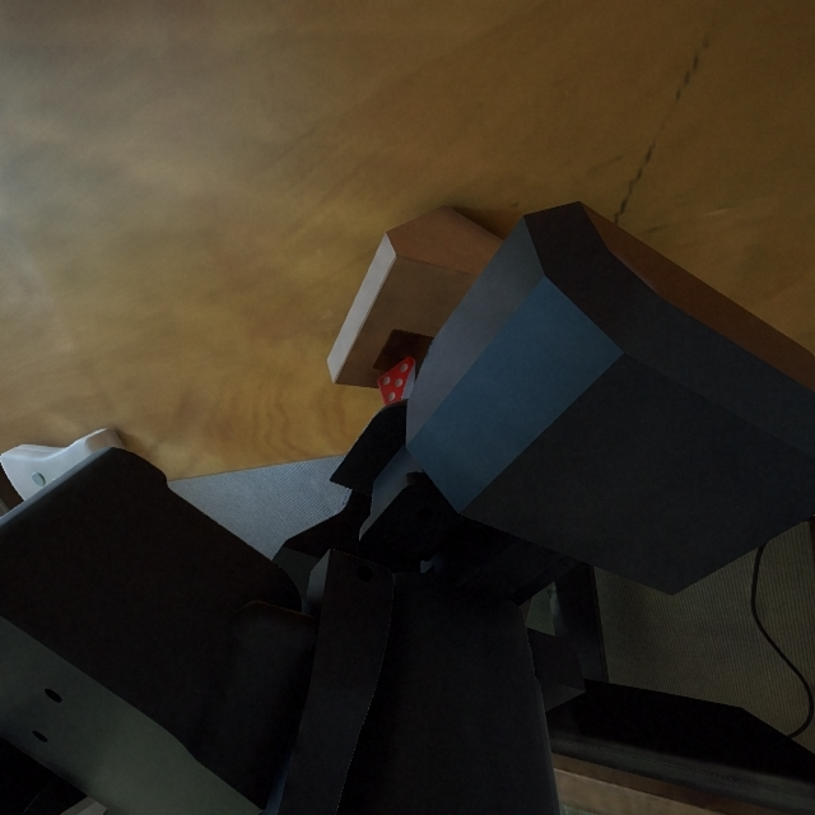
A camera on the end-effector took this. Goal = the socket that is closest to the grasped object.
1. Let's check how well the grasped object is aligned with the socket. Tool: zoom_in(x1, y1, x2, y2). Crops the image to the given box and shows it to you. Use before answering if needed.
zoom_in(330, 290, 490, 450)
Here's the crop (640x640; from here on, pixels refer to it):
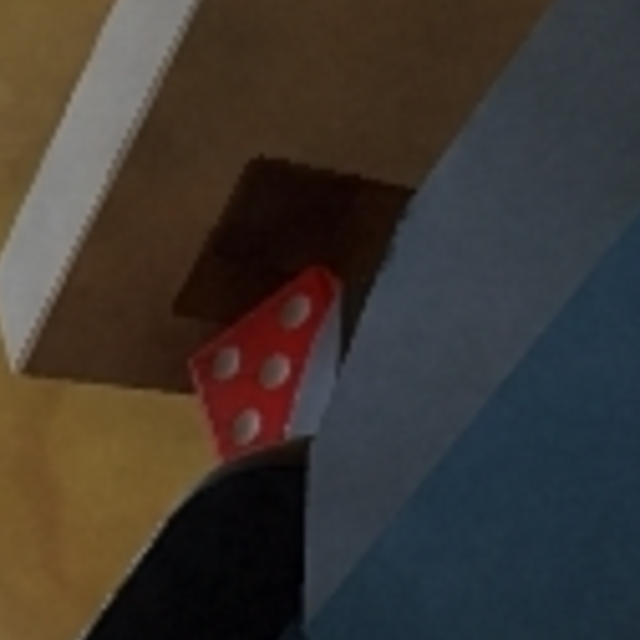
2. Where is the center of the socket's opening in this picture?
x=297, y=253
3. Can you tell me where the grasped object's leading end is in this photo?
x=297, y=347
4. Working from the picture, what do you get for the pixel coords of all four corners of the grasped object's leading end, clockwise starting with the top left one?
x=179, y=361, x=316, y=258, x=412, y=333, x=279, y=429
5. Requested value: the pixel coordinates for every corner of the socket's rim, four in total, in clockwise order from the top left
x=252, y=154, x=432, y=187, x=338, y=342, x=164, y=318
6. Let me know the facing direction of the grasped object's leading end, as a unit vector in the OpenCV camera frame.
[-0.24, -0.74, 0.63]
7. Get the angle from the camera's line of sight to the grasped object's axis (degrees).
48
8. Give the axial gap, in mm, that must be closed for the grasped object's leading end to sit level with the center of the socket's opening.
2.0 mm
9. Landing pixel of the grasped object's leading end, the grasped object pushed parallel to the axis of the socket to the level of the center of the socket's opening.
x=291, y=331
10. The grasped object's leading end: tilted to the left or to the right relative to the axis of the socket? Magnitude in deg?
2° right
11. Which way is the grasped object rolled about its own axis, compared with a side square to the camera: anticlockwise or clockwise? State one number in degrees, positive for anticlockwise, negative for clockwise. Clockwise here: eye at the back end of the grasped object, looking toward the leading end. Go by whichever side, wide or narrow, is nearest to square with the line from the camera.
26
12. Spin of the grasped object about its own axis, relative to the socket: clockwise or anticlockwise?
clockwise
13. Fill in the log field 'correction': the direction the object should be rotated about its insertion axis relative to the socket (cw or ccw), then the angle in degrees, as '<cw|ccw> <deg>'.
ccw 26
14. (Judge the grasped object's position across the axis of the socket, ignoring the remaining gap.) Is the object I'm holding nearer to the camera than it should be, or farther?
It's farther than it should be.
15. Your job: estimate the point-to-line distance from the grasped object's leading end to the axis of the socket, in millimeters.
9.7
